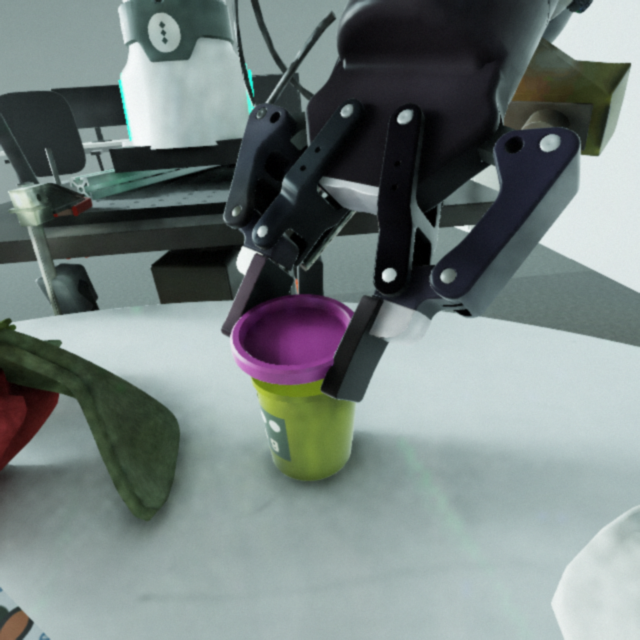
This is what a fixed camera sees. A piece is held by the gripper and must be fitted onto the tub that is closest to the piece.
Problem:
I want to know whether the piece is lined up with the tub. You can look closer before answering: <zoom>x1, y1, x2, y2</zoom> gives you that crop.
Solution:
<zoom>200, 250, 400, 450</zoom>
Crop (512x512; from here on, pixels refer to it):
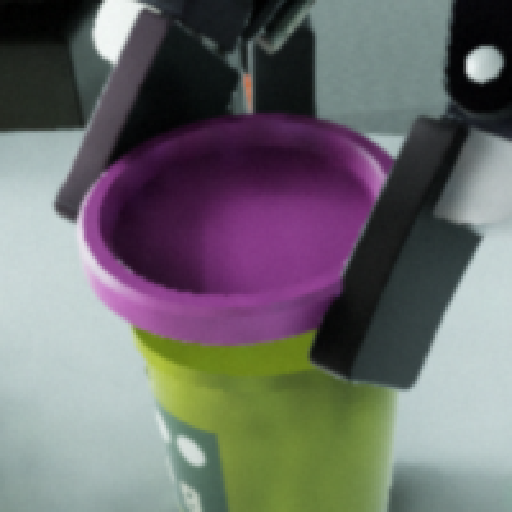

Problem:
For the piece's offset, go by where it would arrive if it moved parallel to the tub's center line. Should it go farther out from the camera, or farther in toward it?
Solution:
Farther out from the camera, 5 mm.

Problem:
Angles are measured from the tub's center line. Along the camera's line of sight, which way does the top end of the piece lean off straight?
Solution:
Toward the camera

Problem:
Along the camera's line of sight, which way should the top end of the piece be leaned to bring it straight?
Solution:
Away from the camera

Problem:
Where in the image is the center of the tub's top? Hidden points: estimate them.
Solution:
(271,289)

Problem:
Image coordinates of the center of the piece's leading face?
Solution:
(247,231)

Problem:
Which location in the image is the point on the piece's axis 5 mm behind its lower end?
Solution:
(244,205)

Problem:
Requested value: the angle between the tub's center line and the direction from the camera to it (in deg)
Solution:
59°

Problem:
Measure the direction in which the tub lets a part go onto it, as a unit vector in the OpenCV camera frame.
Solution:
[0.07, 0.90, 0.44]

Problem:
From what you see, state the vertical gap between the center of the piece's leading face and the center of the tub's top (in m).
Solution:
0.014 m

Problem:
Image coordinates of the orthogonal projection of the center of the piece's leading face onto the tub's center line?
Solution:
(263,214)

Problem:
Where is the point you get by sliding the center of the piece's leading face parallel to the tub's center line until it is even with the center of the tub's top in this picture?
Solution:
(255,308)
